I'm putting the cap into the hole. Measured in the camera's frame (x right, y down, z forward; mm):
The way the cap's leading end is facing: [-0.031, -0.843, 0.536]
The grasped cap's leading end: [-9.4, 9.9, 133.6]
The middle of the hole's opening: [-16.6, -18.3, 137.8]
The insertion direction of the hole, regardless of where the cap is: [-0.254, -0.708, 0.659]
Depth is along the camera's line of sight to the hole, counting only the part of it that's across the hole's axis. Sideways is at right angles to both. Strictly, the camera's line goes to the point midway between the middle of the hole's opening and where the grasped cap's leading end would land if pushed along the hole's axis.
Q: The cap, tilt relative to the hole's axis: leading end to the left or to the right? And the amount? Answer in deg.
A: 14° right
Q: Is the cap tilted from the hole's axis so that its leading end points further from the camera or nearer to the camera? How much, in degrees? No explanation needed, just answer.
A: 9° nearer
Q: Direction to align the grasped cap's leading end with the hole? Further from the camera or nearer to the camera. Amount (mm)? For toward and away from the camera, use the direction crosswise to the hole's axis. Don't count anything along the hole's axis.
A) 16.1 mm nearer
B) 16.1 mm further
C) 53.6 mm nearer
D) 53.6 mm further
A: A
